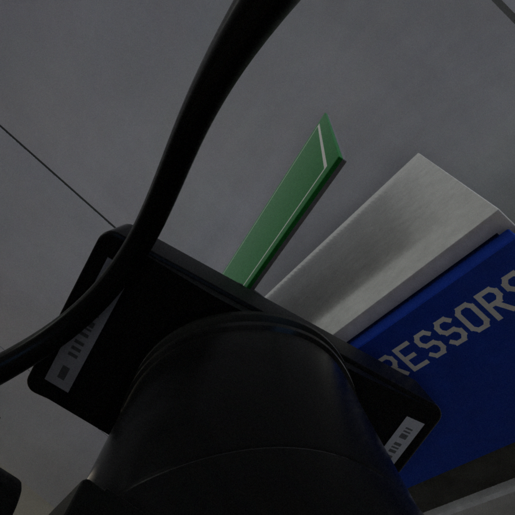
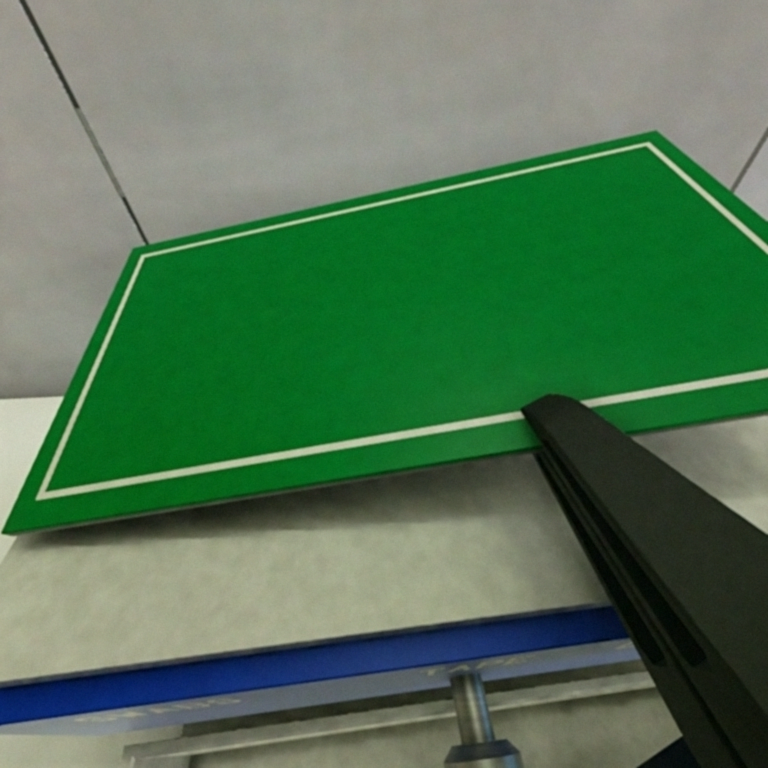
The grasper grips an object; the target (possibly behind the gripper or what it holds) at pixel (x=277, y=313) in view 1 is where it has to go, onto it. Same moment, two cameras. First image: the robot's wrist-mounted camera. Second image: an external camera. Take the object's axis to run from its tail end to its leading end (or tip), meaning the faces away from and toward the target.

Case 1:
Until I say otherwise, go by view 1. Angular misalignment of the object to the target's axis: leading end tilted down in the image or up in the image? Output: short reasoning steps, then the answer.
Leading end at x=235, y=281
10 mm back along its center line: x=222, y=274
If it were straight, that would be at x=224, y=271
The difference has a component of 3.3 px down in the image
At about 1.44 px/mm, that's 3.3 / 1.44 = 2.3 mm
Its tail end leans asin(2.3 / 10) = 13° that way, so its leading end points up in the image
Final answer: Up
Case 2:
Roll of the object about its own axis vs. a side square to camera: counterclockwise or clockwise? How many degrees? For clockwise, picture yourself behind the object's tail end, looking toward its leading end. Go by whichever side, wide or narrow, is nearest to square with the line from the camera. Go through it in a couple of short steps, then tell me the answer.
Across its leading end, its midline runs from x=171, y=375 to x=336, y=131
Square to the camera, that would run from x=150, y=434 to x=312, y=140
So it's rolled about 34° clockwise
Final answer: 34 degrees clockwise
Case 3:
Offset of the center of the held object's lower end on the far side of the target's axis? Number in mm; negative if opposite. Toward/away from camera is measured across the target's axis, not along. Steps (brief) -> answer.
View 1: leading end at x=235, y=281, target at x=277, y=313
View 2: leading end at x=398, y=298, target at x=420, y=381
Let g be the gap along the axis, d the offset away from view 1's camera, and s the offset downward in view 1
s ≈ 3.2 mm
In view 1 it looks 36.9 mm out along the axis: 0.98 g + 0.21 d = 36.9
In view 2 it looks -9.5 mm across the axis (right is positive): -0.69 d - 0.72 s = -9.5
Solving: g = 35.4 mm, d = 10.4 mm
Final answer: 10.4
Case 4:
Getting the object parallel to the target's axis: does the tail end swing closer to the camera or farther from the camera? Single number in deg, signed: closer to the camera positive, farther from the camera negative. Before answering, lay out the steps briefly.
If it were straight, the object would be seen about 86° from end-on
It's seen about 82° from end-on
Its tail end leans 86 - 82 = 4° closer to the camera, so its leading end points farther from the camera
Final answer: -4
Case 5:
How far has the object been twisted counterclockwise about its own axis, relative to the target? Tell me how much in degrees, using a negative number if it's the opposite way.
-1
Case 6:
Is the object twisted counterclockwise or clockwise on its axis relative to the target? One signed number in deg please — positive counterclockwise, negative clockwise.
-1
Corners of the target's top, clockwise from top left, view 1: x=214, y=343, x=418, y=152, x=500, y=207, x=116, y=498
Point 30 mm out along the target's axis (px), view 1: x=245, y=283
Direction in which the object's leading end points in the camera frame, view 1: [0.86, 0.49, 0.15]
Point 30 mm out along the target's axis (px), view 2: x=424, y=321
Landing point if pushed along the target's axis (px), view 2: x=398, y=371
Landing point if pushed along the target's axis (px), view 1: x=272, y=314
